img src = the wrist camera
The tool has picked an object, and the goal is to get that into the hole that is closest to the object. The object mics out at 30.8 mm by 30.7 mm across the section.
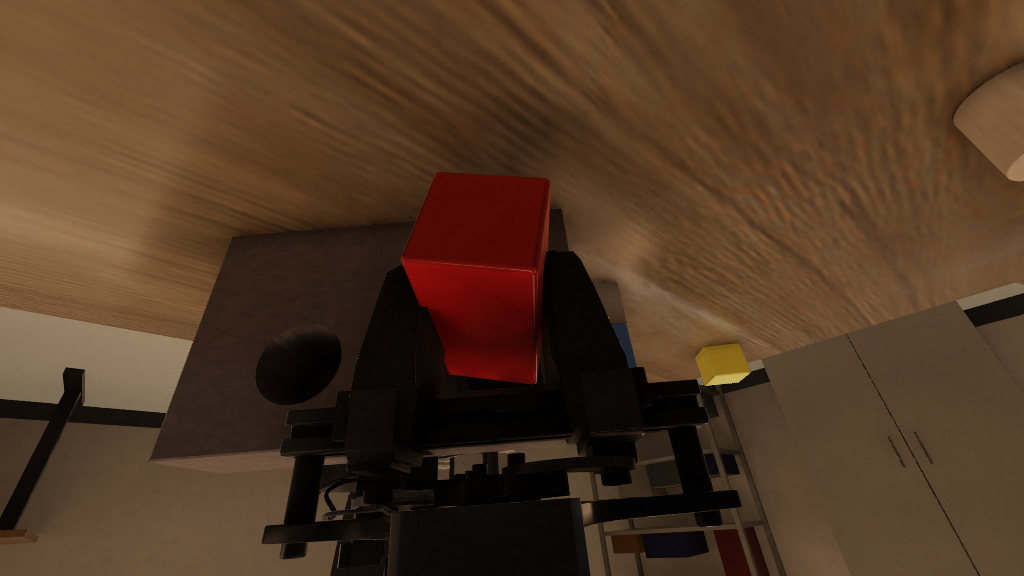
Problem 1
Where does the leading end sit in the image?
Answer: x=498, y=340
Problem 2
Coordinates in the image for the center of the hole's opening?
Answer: x=499, y=345
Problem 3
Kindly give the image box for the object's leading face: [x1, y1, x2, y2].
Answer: [447, 301, 545, 386]
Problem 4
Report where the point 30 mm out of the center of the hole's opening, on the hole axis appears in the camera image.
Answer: x=491, y=308
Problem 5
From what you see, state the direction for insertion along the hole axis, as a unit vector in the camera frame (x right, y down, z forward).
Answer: [0.05, 0.51, 0.86]
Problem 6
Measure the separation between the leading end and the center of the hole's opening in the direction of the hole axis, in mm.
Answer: 6.0 mm
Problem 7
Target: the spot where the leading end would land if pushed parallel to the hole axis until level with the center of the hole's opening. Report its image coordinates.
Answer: x=500, y=347
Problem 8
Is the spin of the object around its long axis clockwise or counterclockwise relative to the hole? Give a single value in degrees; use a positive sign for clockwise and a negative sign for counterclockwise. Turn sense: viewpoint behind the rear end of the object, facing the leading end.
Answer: 12
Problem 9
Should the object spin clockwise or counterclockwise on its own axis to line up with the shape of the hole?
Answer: counterclockwise
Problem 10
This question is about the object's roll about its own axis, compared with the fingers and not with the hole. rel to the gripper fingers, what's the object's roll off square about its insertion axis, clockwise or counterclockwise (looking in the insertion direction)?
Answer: clockwise
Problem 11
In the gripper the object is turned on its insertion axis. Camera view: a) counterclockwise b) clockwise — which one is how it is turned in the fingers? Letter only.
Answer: b
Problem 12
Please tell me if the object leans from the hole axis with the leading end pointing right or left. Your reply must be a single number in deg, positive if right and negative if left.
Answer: -1
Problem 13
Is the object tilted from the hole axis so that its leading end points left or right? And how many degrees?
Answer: left, 1°
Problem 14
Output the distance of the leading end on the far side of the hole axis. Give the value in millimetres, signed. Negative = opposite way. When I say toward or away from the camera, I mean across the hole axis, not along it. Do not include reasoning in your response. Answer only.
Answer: -0.5
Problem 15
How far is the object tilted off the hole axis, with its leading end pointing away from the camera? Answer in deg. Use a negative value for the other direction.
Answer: -5
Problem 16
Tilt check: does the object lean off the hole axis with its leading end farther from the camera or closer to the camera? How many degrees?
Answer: closer, 5°
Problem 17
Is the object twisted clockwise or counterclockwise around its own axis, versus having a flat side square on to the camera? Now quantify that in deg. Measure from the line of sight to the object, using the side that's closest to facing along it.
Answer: clockwise, 17°
